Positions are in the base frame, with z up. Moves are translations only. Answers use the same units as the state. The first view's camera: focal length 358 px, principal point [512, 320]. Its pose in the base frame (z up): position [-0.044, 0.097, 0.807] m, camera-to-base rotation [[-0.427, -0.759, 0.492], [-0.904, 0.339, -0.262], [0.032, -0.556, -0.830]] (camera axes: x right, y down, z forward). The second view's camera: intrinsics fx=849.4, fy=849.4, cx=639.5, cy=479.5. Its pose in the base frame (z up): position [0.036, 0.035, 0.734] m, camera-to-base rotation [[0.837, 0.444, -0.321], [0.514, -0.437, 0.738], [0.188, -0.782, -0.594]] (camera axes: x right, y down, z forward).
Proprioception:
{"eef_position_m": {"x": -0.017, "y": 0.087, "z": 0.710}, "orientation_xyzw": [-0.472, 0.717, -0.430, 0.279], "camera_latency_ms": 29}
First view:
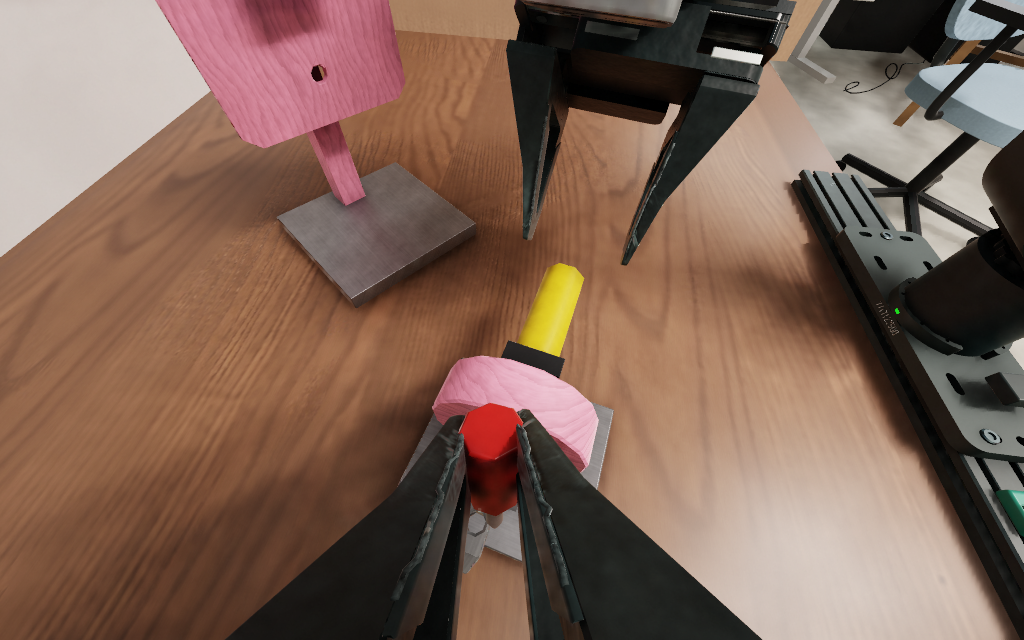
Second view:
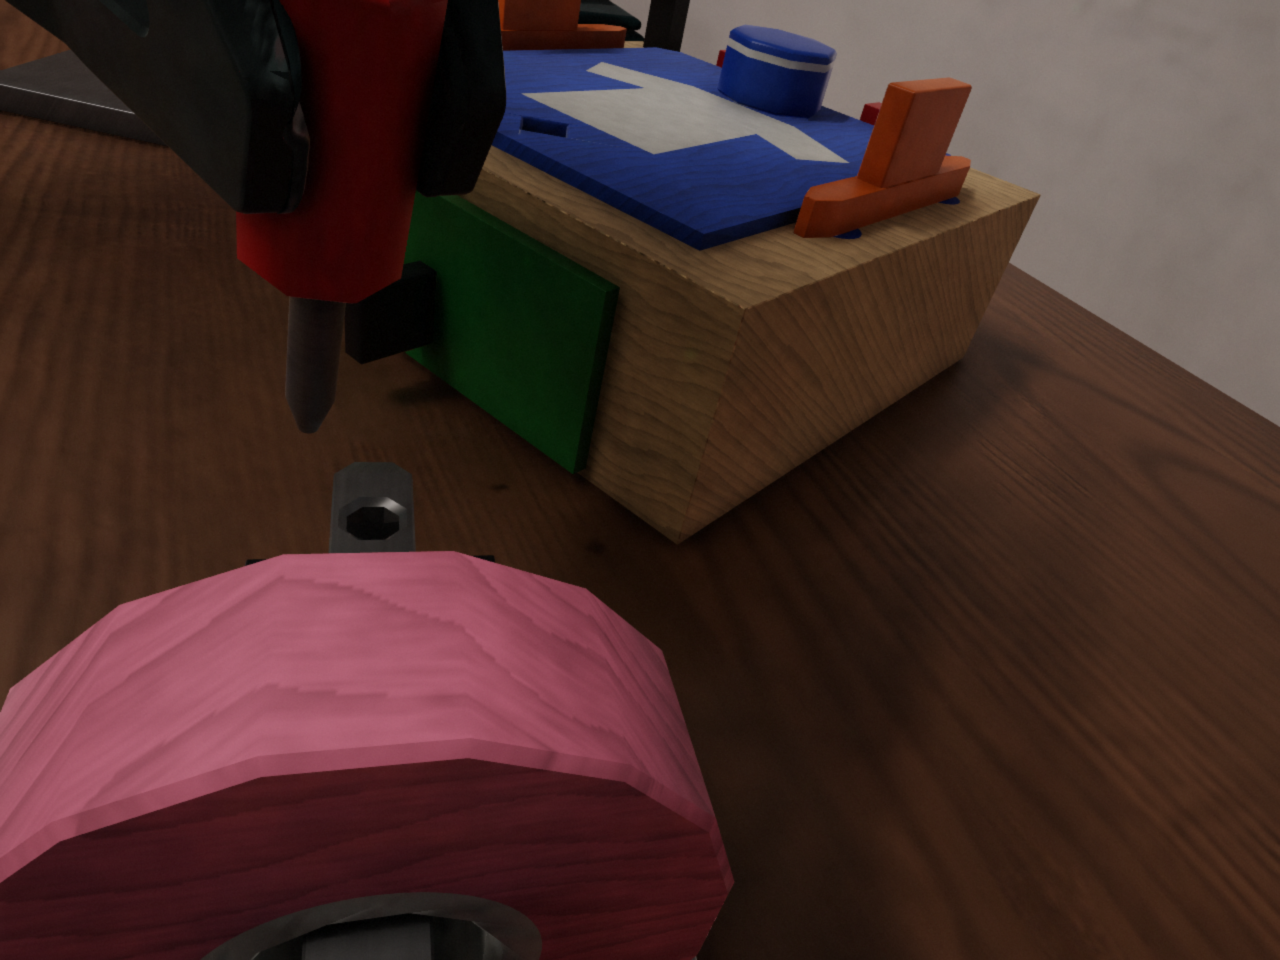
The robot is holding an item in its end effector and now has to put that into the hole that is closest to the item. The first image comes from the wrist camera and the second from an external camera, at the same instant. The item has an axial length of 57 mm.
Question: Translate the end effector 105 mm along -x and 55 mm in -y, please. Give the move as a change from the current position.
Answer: {"x": -0.105, "y": -0.055, "z": 0.000}
